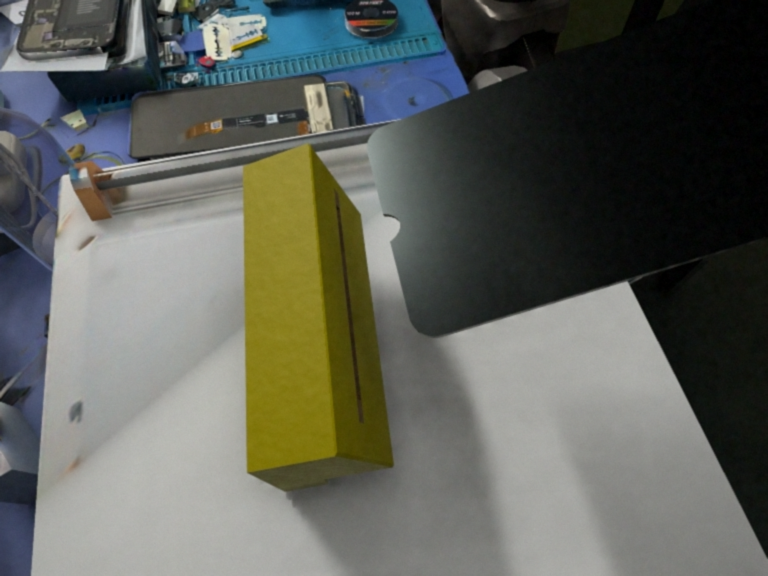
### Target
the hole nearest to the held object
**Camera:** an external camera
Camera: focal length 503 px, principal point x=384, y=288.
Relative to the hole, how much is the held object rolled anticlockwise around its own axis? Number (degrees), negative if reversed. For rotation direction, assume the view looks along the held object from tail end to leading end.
1
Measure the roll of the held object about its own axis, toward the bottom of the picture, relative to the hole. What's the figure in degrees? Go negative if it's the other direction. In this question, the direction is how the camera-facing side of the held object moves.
1
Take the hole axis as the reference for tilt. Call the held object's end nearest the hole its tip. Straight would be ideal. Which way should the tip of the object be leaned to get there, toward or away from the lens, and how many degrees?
Away from the lens, 4°
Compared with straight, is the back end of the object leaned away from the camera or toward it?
Away from the camera
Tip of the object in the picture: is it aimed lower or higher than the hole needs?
lower
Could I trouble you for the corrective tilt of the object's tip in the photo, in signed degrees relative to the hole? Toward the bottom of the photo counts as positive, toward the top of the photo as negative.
-3°
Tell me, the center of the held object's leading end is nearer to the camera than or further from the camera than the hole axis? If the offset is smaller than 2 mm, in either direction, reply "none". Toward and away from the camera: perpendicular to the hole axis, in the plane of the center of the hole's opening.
nearer
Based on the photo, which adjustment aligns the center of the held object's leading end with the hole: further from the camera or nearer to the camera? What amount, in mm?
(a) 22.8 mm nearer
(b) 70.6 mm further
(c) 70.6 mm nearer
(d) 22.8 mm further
d
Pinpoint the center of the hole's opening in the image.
x=347, y=294
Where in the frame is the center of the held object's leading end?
x=387, y=228
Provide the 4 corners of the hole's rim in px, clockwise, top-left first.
x=336, y=204, x=339, y=209, x=361, y=400, x=357, y=398
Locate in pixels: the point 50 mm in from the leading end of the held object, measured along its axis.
x=556, y=169
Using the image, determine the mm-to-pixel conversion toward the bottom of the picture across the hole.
2.8
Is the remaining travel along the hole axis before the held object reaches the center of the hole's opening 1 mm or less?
no
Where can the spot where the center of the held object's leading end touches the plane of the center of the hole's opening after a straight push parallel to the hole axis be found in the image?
x=310, y=251
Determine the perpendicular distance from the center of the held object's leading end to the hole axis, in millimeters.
28.3 mm
